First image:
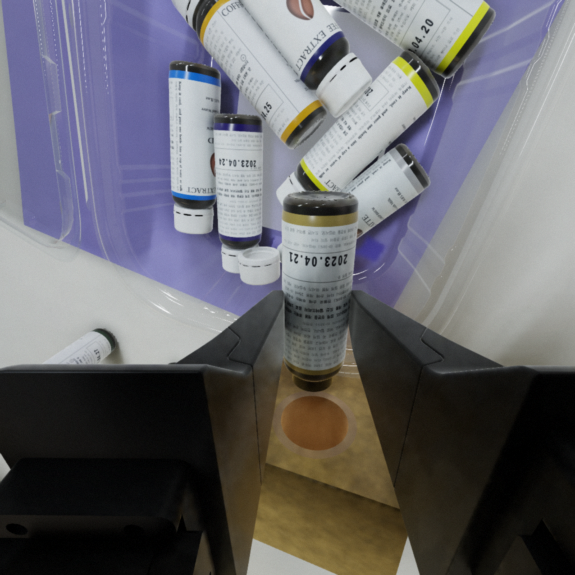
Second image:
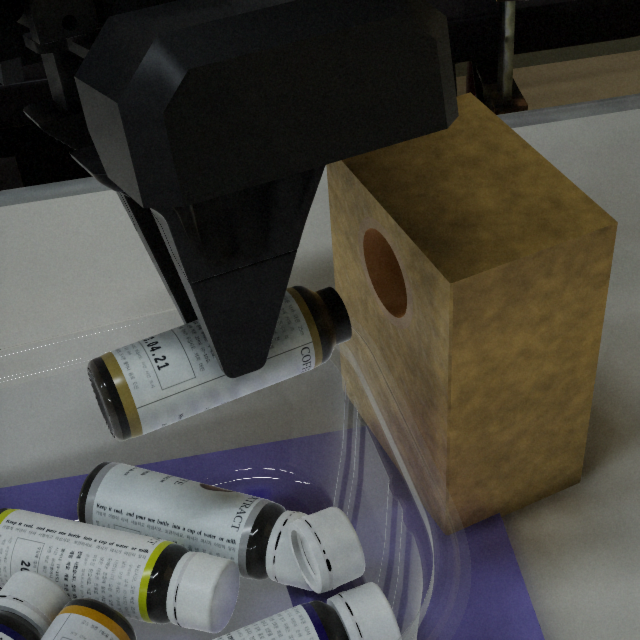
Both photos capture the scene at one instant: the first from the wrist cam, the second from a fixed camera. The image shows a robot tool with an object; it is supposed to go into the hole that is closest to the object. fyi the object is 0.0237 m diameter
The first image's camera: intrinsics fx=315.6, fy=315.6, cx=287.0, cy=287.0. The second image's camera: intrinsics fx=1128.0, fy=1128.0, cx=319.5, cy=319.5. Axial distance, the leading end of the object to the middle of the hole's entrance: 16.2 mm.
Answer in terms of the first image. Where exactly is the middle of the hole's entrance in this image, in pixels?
[314, 420]
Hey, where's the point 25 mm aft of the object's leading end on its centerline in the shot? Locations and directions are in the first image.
[314, 322]
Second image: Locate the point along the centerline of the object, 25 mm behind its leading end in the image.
[257, 344]
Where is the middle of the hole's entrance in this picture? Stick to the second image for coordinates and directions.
[384, 273]
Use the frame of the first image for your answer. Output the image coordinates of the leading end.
[312, 377]
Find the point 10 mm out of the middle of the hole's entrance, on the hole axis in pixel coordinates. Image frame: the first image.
[315, 401]
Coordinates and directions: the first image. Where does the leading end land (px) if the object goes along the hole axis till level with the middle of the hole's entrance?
[310, 408]
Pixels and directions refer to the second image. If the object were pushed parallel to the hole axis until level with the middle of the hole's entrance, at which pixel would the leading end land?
[390, 294]
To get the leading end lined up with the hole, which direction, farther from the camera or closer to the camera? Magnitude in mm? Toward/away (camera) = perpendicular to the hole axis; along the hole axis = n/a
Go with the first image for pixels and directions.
6.2 mm closer
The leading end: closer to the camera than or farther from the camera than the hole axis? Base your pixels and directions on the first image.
farther
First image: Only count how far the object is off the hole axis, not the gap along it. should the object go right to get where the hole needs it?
yes
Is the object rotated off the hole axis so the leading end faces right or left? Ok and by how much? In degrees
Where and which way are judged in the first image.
1° right
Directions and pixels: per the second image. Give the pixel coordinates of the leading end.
[338, 313]
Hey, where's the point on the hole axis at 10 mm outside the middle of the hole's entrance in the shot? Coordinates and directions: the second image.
[352, 284]
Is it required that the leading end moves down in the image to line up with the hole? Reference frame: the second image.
no
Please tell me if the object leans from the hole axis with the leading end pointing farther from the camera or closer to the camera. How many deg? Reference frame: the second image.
0°
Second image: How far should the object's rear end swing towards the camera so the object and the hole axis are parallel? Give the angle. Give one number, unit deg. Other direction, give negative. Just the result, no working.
0
